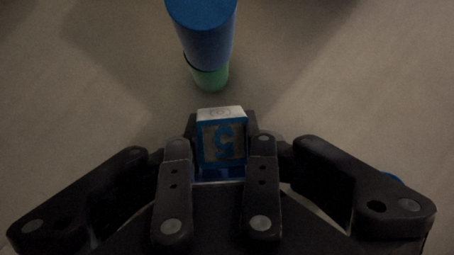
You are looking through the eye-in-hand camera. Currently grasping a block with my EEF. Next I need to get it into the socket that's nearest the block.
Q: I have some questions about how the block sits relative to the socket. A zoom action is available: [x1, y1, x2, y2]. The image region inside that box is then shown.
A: [150, 90, 260, 200]
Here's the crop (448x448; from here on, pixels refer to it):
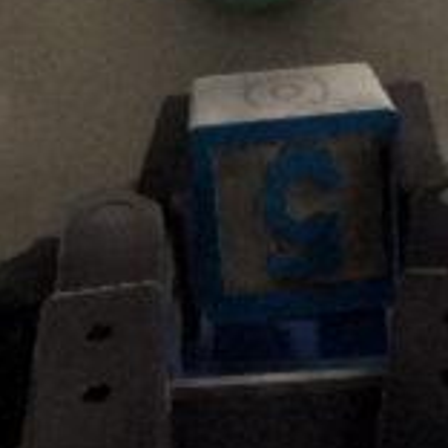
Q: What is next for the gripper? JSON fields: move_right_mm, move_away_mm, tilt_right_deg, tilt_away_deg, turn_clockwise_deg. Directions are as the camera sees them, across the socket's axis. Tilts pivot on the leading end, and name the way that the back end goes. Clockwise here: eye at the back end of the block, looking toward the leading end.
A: {"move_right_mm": -0.3, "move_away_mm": 2.6, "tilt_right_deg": 3, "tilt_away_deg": -13, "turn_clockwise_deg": 4}
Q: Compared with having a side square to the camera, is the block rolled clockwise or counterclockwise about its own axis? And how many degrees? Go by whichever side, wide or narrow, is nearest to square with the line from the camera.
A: Counterclockwise, 2°
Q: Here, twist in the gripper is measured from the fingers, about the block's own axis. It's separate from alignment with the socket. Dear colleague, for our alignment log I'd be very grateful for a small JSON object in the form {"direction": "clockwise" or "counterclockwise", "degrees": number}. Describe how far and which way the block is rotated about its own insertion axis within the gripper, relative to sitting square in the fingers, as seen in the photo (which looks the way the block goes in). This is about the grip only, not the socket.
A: {"direction": "counterclockwise", "degrees": 5}
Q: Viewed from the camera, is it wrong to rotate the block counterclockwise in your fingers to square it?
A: Yes
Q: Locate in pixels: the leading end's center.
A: (300, 275)
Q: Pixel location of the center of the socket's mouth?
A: (298, 294)
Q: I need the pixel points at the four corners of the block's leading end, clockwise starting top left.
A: (208, 249), (378, 231), (408, 305), (206, 327)
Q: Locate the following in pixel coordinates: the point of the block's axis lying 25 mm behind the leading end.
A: (287, 121)
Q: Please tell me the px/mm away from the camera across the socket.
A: 3.8
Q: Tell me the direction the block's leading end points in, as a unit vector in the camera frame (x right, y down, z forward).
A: [0.07, 0.95, 0.30]
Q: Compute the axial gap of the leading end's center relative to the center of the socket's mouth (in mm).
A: 5.6 mm
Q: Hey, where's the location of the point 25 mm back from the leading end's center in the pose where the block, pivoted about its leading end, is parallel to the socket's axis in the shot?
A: (296, 135)
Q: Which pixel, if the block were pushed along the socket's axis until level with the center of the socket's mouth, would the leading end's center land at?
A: (301, 303)
